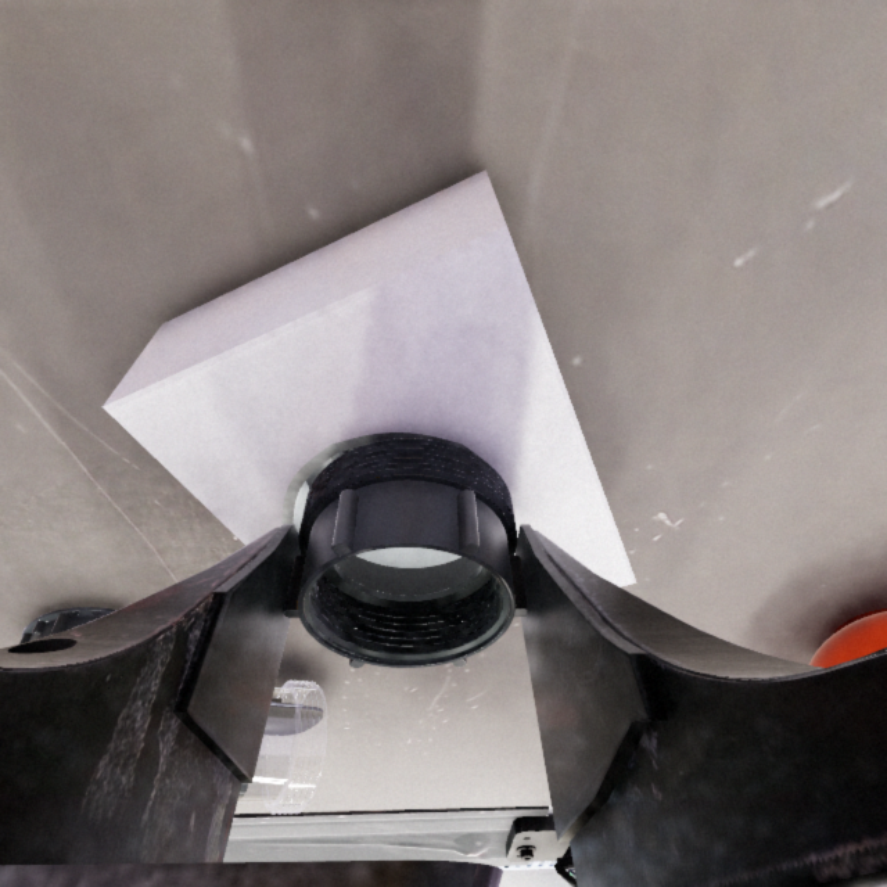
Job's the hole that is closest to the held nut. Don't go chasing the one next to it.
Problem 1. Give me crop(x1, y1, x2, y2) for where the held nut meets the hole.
crop(210, 300, 630, 720)
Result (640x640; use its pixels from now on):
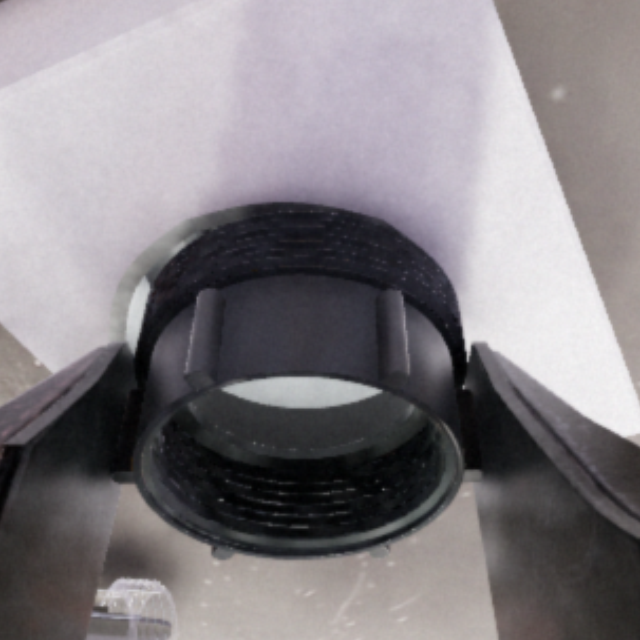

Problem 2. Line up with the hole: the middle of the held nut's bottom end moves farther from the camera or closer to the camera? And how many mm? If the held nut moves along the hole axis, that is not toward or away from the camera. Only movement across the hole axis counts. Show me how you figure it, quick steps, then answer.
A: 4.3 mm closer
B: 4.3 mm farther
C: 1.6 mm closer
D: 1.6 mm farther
Leading end at [305, 324], hole at [287, 337]
Gap along the axis ≈ 0.7 mm
Pushed straight in, it lands at [305, 321]
Its miss has a component of 16.0 px closer to the camera
Scale that way ≈ 3.74 px/mm
Offset = 16.0 / 3.74 = 4.3 mm
Answer: B

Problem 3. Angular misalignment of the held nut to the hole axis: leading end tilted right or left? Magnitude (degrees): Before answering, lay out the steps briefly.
Leading end at [305, 324]
30 mm back along its center line: [302, 466]
If it were straight, that would be at [305, 464]
The difference has a component of 2.9 px left
At about 6.43 px/mm, that's 2.9 / 6.43 = 0.5 mm
Its back end leans asin(0.5 / 30) = 1° that way, so its leading end points right
Answer: 1 degree right

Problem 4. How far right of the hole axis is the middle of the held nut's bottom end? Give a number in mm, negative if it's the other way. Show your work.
Leading end at [305, 324], hole at [287, 337]
Gap along the axis ≈ 0.7 mm
Pushed straight in, it lands at [305, 321]
Its miss has a component of 18.3 px right
Scale that way ≈ 5.43 px/mm
Offset = 18.3 / 5.43 = 3.4 mm
Answer: 3.4

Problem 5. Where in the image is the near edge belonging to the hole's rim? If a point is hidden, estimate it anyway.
[287, 214]

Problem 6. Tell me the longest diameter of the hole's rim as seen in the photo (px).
319

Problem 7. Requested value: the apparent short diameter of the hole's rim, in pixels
216

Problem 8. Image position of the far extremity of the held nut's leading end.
[303, 418]

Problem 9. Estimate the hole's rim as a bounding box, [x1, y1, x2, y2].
[125, 216, 445, 433]

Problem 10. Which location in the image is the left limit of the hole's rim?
[125, 336]

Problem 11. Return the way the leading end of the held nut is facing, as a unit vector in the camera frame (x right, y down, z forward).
[-0.02, -0.65, 0.76]

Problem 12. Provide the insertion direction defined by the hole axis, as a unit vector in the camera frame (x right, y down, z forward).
[-0.04, -0.63, 0.77]
